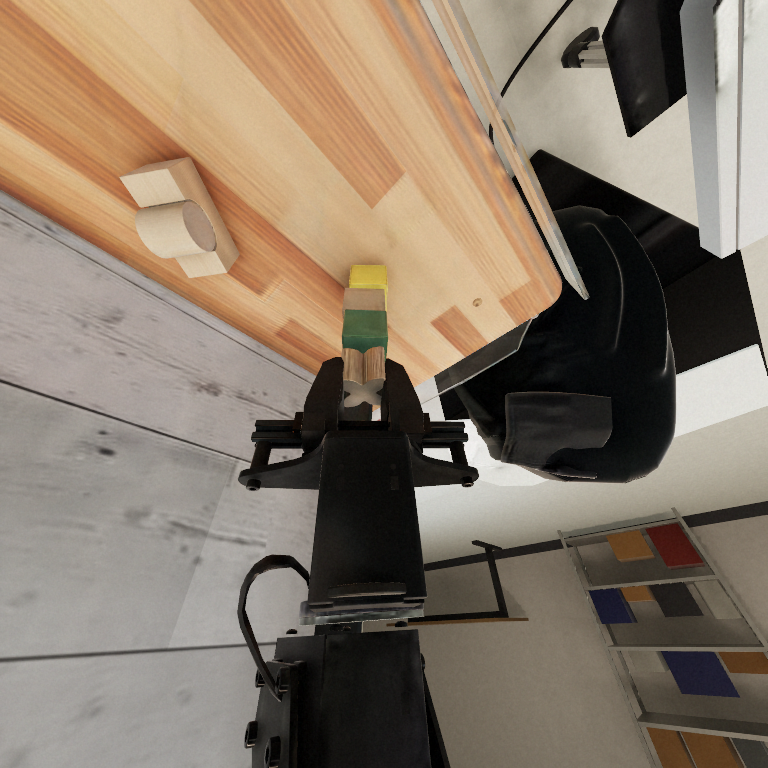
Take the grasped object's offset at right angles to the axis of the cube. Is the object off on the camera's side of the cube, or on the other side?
the camera's side
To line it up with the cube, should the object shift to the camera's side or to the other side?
the other side
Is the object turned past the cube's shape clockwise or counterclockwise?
counterclockwise
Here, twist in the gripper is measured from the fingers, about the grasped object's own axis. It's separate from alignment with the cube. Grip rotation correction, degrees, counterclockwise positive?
-7°
